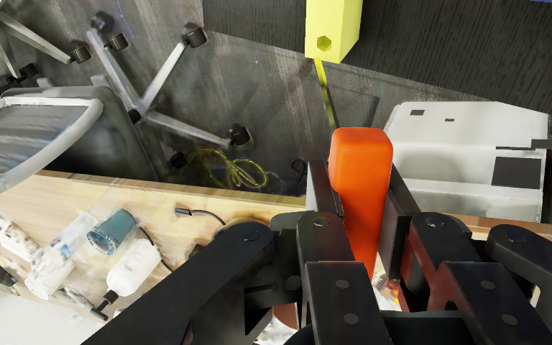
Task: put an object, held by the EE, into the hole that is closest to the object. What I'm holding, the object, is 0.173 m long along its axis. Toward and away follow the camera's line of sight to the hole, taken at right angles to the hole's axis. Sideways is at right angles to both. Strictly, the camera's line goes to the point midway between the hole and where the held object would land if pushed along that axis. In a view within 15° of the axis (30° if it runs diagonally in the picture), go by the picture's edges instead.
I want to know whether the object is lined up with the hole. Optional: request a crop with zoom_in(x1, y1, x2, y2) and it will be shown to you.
zoom_in(270, 20, 370, 120)
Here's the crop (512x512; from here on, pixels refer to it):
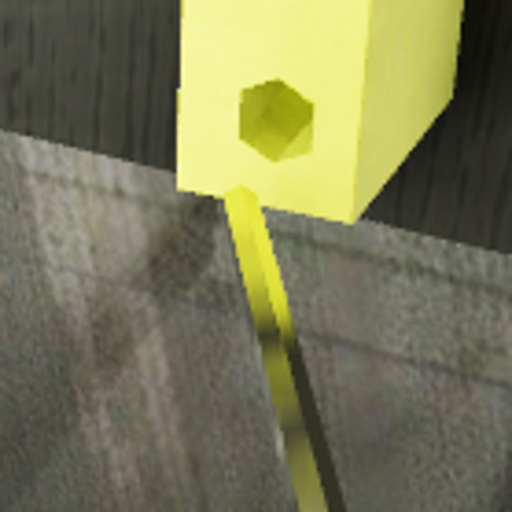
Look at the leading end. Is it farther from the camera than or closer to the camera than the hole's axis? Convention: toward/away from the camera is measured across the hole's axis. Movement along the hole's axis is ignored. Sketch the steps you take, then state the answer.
Leading end at (238, 200), hole at (276, 121)
Gap along the axis ≈ 5.9 mm
Pushed straight in, it lands at (256, 180)
Its miss has a component of 57.2 px farther from the camera
Scale that way ≈ 7.33 px/mm
Offset = 57.2 / 7.33 = 7.8 mm
Answer: Farther
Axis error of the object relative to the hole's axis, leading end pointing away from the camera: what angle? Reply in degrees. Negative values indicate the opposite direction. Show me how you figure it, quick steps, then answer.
Leading end at (238, 200)
50 mm back along its center line: (272, 360)
If it were straight, that would be at (65, 398)
The difference has a component of 137.8 px closer to the camera
At about 7.82 px/mm, that's 137.8 / 7.82 = 17.6 mm
Its tail end leans asin(17.6 / 50) = 21° that way, so its leading end points farther from the camera
Answer: 21
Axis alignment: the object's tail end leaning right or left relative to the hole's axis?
Right
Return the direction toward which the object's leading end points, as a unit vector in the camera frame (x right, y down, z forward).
[0.00, -0.53, 0.85]
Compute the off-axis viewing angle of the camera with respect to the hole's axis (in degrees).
31
